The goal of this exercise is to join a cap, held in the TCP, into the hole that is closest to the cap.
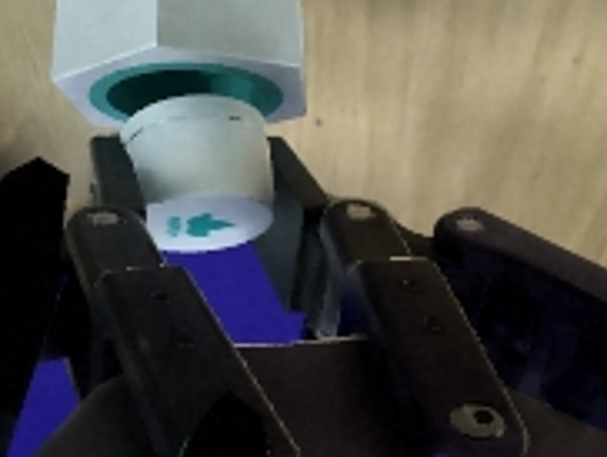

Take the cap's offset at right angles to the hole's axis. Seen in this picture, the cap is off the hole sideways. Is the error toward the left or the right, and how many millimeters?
Toward the right, 1.7 mm

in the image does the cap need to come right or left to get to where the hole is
left

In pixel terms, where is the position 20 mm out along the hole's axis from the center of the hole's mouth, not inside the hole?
(183, 192)

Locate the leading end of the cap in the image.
(193, 132)

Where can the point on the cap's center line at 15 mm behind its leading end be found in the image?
(198, 199)

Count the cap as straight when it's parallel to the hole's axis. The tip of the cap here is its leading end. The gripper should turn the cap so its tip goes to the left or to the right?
So the tip goes to the right.

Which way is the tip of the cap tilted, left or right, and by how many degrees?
Left, 5.3 degrees

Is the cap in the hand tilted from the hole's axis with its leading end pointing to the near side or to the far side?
Far side

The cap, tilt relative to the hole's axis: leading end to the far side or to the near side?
Far side

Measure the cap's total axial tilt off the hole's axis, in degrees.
11.8°
